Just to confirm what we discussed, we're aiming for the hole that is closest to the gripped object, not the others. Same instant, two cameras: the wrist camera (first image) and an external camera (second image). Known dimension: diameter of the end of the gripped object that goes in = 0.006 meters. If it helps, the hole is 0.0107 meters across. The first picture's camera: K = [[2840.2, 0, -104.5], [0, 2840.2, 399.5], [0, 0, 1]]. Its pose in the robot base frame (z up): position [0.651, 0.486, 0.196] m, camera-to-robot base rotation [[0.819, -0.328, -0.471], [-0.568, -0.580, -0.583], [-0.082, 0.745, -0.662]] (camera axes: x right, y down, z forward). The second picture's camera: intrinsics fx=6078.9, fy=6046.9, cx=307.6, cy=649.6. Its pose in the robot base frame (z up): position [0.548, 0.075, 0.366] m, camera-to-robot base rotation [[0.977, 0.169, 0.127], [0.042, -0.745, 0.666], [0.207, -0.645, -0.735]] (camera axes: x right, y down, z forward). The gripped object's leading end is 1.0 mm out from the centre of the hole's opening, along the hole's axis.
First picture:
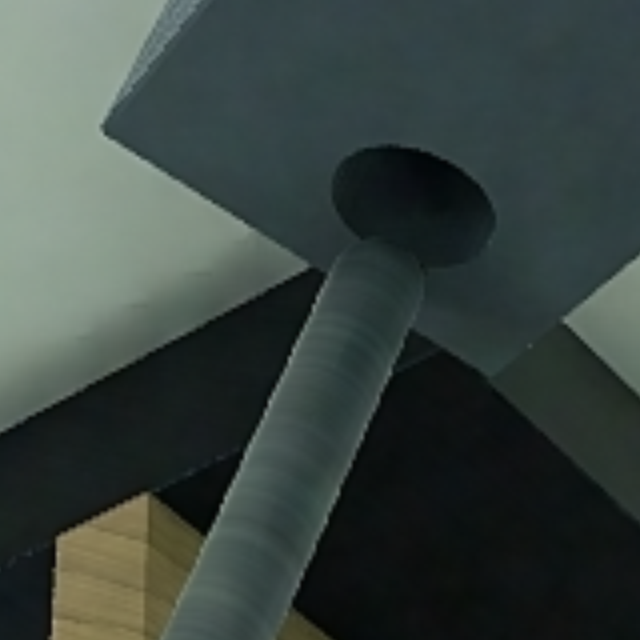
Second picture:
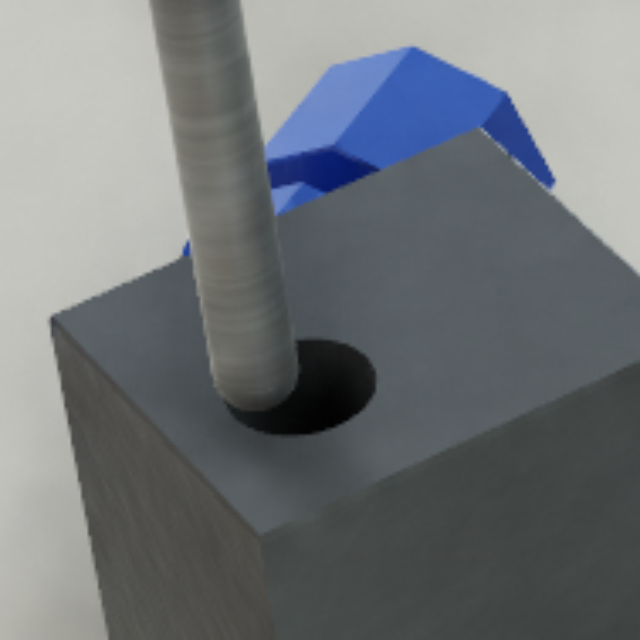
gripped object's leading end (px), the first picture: [391, 251]
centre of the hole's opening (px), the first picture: [412, 207]
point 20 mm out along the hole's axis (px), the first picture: [308, 447]
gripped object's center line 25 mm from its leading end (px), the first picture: [256, 553]
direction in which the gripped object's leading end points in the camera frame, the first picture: [0.41, -0.74, 0.53]
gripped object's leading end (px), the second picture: [260, 401]
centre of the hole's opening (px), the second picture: [300, 386]
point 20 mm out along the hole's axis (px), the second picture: [265, 159]
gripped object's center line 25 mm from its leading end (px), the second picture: [213, 112]
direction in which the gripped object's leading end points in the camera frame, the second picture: [0.12, 0.75, 0.65]
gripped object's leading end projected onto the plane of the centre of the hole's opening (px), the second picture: [262, 412]
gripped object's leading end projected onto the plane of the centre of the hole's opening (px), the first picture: [396, 240]
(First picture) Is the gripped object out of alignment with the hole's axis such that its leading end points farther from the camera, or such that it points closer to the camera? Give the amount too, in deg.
0°
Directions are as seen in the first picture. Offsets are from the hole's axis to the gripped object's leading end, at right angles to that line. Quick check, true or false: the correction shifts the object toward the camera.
True
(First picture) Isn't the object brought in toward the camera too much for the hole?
No
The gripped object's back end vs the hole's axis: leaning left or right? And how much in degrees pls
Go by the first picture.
0°
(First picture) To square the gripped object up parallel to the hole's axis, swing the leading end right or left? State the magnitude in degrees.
0°
